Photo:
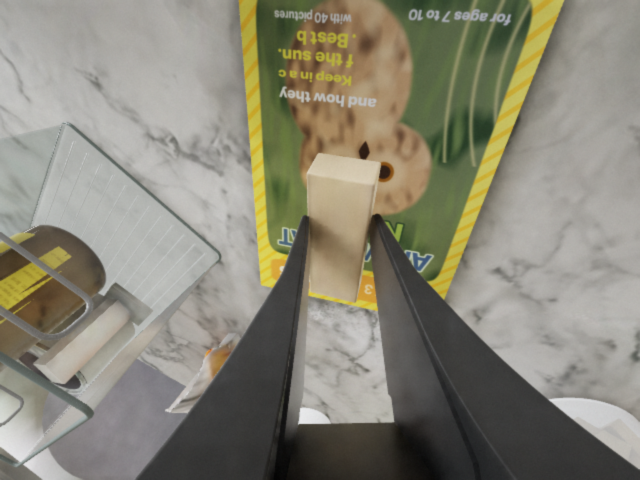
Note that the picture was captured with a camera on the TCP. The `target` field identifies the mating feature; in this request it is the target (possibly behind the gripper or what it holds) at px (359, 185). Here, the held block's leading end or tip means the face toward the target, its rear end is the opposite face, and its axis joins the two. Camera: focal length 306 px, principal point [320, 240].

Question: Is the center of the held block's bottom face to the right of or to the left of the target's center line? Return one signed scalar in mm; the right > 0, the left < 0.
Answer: -0.7
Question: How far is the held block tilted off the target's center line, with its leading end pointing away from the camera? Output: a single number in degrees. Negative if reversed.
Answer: -10.8
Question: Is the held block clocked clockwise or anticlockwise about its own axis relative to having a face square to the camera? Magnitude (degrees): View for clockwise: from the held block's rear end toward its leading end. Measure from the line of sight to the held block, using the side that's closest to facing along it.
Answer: 10.3° anticlockwise
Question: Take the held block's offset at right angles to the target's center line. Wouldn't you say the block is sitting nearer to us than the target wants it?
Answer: No
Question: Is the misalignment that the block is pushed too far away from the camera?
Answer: Yes
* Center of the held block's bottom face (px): [343, 226]
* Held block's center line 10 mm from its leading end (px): [338, 241]
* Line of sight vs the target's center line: 24.5°
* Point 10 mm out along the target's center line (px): [356, 192]
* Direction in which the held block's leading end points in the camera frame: [0.27, -0.68, 0.68]
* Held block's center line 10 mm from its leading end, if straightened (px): [339, 238]
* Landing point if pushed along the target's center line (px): [355, 193]
